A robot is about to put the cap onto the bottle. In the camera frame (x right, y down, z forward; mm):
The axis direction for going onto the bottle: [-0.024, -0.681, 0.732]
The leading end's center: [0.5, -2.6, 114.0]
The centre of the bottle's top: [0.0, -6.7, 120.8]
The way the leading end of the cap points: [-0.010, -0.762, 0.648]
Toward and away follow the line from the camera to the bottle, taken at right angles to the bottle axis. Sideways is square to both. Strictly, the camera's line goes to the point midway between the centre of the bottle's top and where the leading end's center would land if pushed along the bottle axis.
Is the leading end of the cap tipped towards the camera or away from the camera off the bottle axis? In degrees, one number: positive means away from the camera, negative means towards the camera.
-7

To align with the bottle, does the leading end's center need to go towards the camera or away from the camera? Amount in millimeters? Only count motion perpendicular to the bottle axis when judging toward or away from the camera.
1.6 mm away

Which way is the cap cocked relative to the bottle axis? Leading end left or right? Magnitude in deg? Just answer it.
1° right
